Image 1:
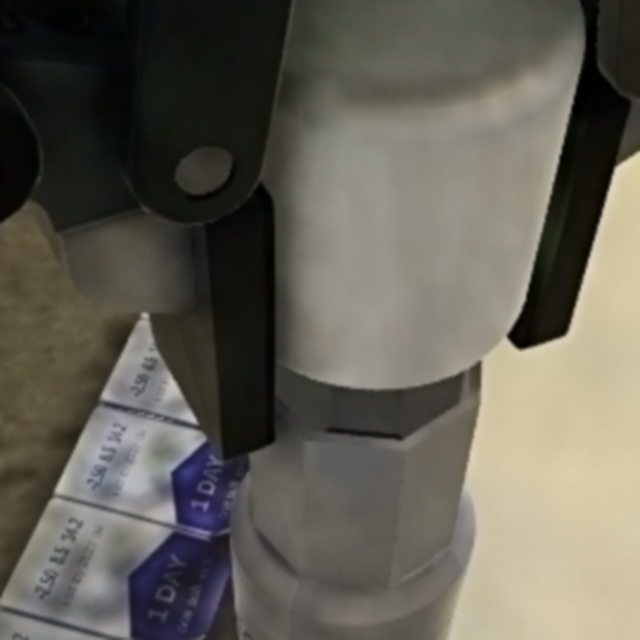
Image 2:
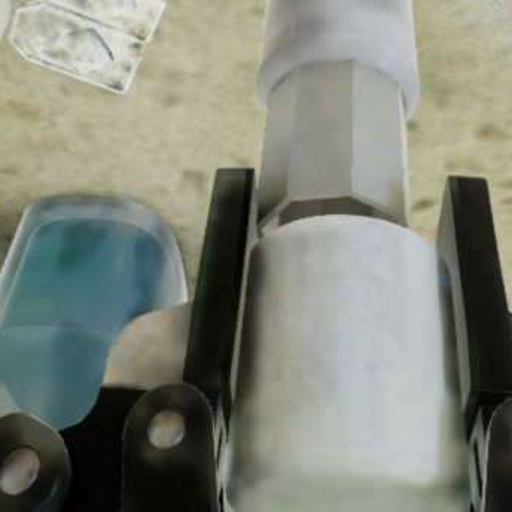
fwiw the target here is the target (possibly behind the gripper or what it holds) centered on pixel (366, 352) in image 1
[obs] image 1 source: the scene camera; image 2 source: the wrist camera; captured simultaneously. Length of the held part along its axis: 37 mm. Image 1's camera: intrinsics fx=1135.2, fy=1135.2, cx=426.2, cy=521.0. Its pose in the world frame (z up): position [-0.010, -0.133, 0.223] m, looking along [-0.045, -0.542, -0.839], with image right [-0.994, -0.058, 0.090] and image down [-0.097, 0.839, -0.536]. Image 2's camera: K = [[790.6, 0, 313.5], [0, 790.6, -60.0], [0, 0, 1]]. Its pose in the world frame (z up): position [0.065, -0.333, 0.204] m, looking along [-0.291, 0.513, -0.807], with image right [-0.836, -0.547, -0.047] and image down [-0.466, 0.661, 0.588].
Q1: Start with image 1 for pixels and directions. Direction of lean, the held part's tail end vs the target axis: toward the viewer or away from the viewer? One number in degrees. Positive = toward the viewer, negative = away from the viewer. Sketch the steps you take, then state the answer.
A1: If it were straight, the held part would be seen about 44° from end-on
It's seen about 44° from end-on
Its tail end leans 44 - 44 = 0°
Final answer: 0

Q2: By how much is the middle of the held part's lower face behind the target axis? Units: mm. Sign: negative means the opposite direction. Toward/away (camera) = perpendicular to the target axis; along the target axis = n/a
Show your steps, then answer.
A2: Image 1: leading end at (373, 282), target at (366, 352)
Image 2: leading end at (347, 267), target at (333, 240)
Let g be the gap along the axis, d the offset away from image 1's camera, and s the offset to the right in image 1
s ≈ 0.3 mm
In image 1 it looks 8.2 mm out along the axis: 0.66 g + 0.76 d = 8.2
In image 2 it looks 4.4 mm out along the axis: 0.84 g - 0.47 d + 0.28 s = 4.4
Solving: g = 7.5 mm, d = 4.3 mm
Final answer: 4.3
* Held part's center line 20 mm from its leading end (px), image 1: (383, 144)
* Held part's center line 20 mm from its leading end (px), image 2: (344, 388)
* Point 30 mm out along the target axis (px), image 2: (328, 414)
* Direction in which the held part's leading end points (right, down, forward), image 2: [0.05, -0.60, 0.80]
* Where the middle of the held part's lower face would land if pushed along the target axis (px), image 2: (347, 229)
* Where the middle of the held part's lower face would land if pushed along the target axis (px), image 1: (370, 325)

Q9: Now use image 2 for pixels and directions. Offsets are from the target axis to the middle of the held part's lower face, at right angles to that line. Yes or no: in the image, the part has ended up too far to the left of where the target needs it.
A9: No

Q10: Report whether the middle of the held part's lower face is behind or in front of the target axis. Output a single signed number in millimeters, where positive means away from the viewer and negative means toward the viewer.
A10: -3.6

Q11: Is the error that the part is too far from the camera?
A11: No
